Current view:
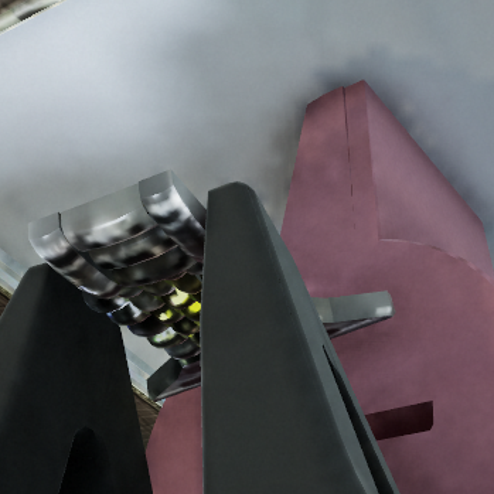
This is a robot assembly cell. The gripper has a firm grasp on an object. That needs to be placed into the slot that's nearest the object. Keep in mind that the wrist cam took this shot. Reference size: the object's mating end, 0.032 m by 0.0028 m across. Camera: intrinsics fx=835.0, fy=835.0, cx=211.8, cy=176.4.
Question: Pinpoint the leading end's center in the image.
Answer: (267, 351)

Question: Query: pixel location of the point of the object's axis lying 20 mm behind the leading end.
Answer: (180, 294)

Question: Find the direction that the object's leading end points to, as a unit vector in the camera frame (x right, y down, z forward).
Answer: [0.48, 0.44, 0.76]

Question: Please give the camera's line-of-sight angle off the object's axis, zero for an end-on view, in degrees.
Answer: 31

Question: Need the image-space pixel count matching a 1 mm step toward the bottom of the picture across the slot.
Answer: 8.4

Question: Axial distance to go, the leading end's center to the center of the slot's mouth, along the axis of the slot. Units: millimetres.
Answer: 12 mm

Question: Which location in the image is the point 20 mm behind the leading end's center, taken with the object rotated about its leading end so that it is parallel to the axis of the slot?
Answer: (155, 262)

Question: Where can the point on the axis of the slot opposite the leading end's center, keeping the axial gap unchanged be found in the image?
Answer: (253, 397)

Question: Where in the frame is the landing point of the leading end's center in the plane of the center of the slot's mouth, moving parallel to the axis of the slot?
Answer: (321, 395)

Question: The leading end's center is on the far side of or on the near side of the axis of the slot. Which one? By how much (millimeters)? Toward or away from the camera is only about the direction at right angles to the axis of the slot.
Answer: 3 mm to the far side

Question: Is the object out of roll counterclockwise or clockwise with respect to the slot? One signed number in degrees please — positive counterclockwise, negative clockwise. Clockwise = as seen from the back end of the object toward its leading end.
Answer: 10

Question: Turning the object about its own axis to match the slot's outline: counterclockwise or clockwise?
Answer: clockwise

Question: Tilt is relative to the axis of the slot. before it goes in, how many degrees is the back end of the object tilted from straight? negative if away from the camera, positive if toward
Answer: +17°

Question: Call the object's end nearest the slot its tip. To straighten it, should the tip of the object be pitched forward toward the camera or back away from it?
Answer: The tip should be pitched forward toward the camera.

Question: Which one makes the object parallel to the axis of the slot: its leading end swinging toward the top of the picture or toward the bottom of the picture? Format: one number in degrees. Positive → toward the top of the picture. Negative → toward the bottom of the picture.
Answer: -3

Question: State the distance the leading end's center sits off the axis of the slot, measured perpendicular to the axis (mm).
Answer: 6
